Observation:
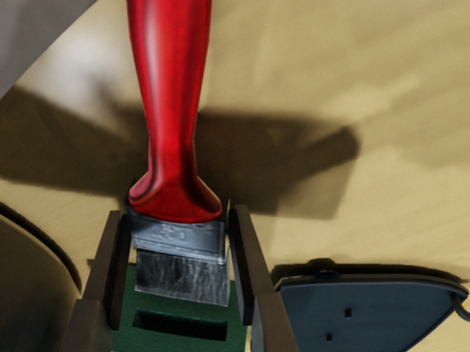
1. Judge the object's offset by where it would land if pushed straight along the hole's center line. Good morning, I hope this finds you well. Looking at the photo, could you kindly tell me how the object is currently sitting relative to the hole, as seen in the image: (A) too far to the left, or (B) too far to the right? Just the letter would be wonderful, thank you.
B

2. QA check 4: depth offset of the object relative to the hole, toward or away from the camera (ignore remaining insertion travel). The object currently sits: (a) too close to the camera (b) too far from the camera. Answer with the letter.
b

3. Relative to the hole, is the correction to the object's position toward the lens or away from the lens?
Toward the lens

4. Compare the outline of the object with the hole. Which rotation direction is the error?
Clockwise

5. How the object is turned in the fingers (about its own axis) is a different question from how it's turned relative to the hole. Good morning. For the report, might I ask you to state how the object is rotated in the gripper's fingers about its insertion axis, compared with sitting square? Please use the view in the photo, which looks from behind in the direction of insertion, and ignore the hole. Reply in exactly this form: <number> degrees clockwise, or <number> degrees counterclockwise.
13 degrees clockwise
